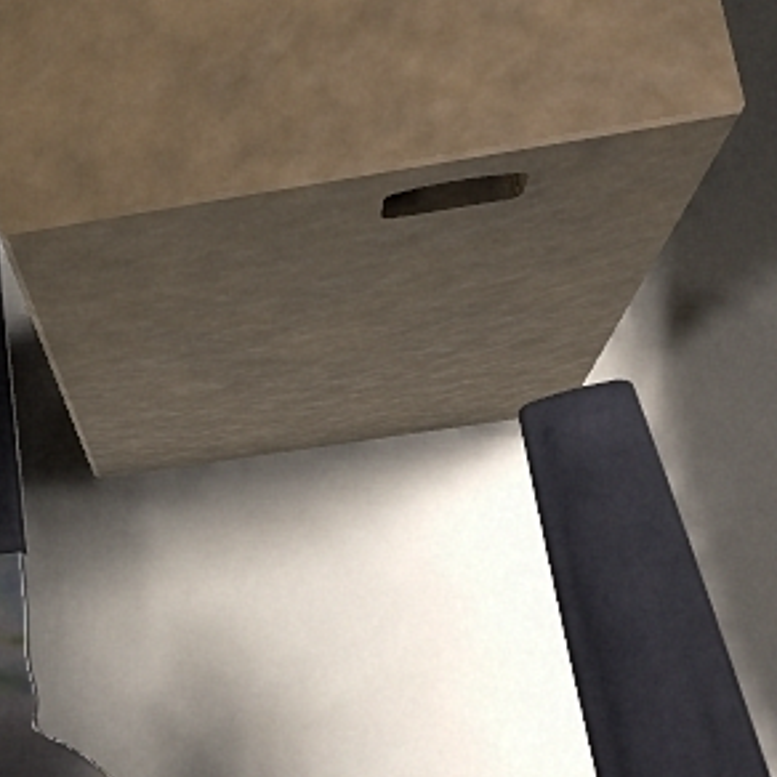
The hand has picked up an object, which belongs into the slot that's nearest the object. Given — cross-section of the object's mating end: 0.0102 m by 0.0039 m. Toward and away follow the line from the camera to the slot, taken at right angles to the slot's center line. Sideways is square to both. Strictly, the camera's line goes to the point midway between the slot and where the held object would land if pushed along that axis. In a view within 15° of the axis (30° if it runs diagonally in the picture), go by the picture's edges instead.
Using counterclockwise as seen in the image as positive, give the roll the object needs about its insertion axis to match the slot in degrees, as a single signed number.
-11.9
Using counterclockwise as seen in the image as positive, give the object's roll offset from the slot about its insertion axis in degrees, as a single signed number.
11.9
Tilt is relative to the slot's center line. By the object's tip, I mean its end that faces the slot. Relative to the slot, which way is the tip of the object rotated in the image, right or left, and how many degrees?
Left, 3.5 degrees
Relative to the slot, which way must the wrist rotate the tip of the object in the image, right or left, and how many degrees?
Right, 3.5 degrees
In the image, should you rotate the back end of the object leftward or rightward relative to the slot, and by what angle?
Leftward, 3.5°
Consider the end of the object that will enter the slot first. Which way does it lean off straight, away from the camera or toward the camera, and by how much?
Away from the camera, 10.1°
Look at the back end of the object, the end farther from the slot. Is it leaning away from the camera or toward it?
Toward it
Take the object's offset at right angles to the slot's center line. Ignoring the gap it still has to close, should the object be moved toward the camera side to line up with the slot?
Yes
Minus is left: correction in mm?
-6.1 mm
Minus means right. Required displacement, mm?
6.1 mm
